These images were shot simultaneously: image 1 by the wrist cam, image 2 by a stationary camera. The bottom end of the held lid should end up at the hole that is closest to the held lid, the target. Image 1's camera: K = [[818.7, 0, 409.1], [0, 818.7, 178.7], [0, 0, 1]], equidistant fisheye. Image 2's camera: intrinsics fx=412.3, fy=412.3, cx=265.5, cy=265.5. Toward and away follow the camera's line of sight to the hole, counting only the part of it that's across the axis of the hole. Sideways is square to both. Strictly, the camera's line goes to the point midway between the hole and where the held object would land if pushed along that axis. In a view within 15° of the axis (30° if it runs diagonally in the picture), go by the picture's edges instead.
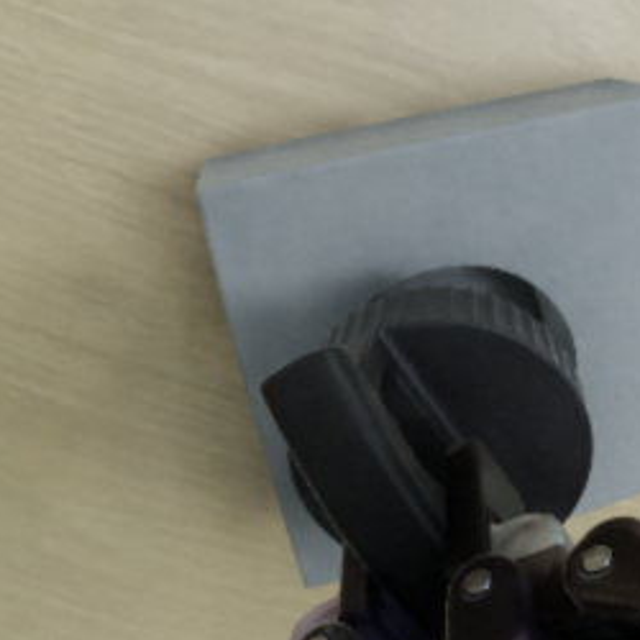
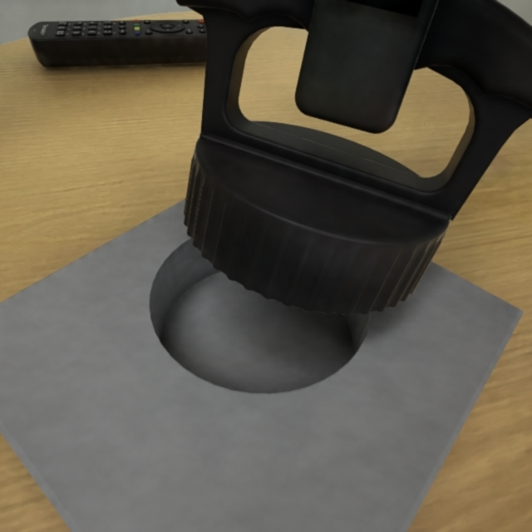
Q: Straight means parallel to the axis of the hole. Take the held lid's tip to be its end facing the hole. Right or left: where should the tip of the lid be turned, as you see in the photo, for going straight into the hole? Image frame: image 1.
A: left
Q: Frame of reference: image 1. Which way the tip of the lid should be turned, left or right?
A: It should be turned to the left.
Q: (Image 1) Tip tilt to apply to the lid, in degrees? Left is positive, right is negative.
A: +13°
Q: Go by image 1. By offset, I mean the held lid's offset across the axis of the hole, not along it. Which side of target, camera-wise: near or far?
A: Near.
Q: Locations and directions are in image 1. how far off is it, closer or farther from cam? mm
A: closer, 8.6 mm
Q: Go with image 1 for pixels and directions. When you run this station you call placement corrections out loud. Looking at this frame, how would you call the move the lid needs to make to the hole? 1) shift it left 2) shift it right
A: 2
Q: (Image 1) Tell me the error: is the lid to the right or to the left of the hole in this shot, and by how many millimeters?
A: To the left, 6.9 millimeters
